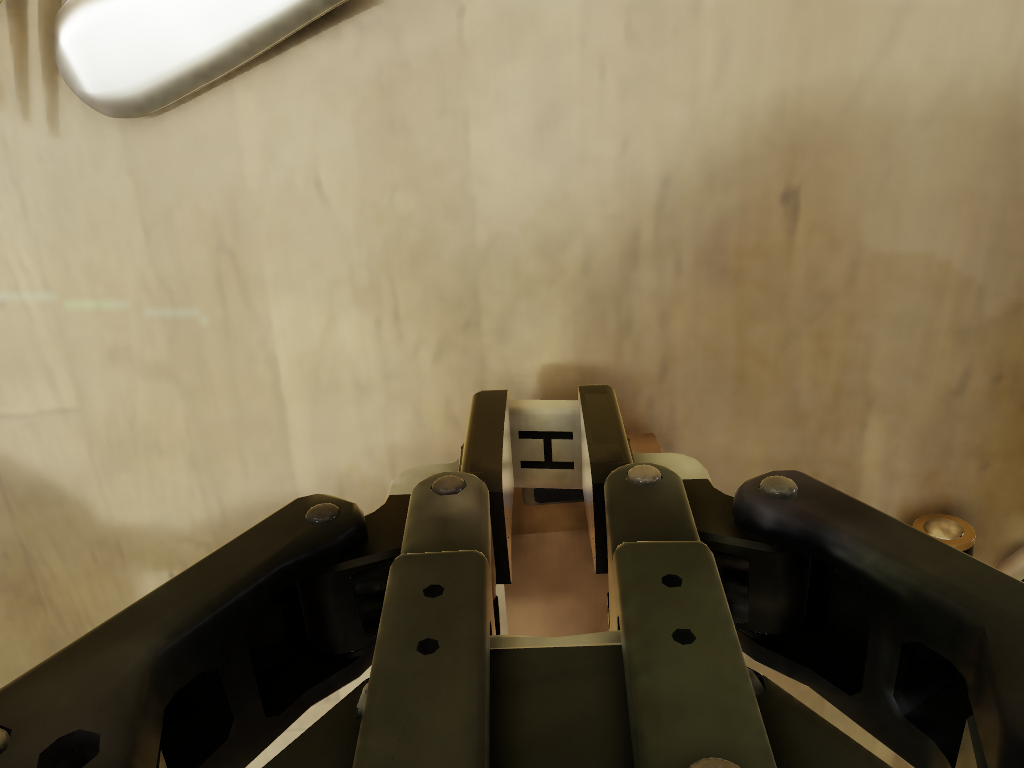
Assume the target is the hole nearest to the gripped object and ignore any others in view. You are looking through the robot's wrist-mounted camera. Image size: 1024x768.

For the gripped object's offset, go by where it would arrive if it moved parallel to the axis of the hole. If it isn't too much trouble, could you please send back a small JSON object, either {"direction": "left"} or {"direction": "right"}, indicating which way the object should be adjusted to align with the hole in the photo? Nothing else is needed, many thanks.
{"direction": "right"}

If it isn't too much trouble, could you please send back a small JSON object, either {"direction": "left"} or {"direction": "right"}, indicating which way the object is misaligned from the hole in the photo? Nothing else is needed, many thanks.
{"direction": "left"}

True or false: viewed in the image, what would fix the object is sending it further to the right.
True

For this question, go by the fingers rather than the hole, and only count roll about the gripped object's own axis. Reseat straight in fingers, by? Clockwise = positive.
-8°

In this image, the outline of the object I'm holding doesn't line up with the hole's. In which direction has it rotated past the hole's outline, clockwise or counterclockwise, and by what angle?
Clockwise, 11°.
